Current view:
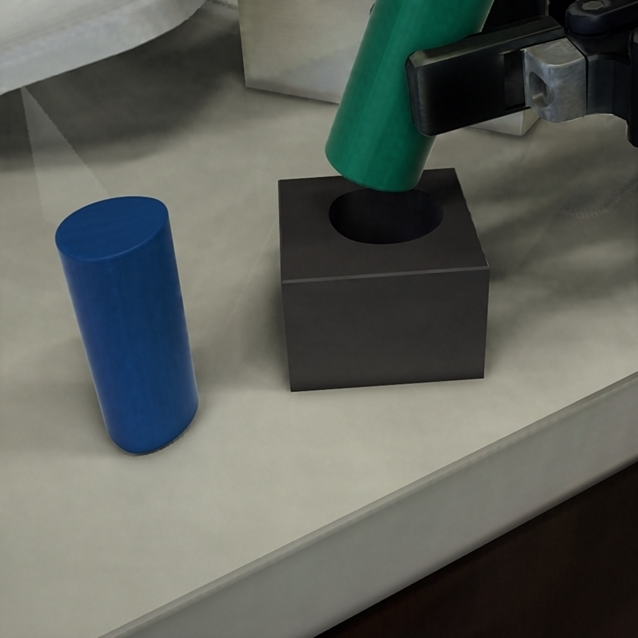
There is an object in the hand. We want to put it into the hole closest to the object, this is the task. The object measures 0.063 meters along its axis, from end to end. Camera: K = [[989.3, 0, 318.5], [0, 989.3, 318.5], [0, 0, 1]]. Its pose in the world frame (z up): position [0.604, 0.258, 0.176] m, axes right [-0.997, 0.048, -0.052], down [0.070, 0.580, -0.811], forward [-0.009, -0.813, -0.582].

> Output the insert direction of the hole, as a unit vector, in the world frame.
[0.00, 0.00, -1.00]
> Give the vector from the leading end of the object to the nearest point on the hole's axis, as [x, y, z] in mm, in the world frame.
[-3.9, -1.2, 0.0]
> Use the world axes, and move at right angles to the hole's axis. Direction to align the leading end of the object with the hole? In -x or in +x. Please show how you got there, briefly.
Move right ≈ 3.8 mm, along [-1.00, 0.09, 0.00]
Move away from the camera ≈ 1.5 mm, along [-0.09, -1.00, 0.00]
x: 3.8 × -1.0 + 1.5 × -0.09 = -3.9 mm
Answer: -x
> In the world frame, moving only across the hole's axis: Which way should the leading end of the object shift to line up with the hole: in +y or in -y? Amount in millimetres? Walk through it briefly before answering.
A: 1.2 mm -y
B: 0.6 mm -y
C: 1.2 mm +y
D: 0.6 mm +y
Move right ≈ 3.8 mm, along [-1.00, 0.09, 0.00]
Move away from the camera ≈ 1.5 mm, along [-0.09, -1.00, 0.00]
y: 3.8 × 0.09 + 1.5 × -1.0 = -1.2 mm
Answer: A
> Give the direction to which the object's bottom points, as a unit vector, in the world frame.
[0.35, -0.02, -0.94]
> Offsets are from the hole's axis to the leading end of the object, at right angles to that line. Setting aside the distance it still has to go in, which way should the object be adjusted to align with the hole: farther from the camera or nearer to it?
Farther
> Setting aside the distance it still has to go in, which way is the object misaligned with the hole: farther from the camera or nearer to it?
Nearer
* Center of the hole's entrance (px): (384, 213)
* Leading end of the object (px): (370, 165)
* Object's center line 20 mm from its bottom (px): (395, 99)
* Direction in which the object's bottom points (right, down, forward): [-0.30, 0.77, 0.56]
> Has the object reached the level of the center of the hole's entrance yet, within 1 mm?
No
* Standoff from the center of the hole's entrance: 15.8 mm
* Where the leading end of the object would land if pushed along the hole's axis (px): (371, 216)
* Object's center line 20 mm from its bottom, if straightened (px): (368, 96)
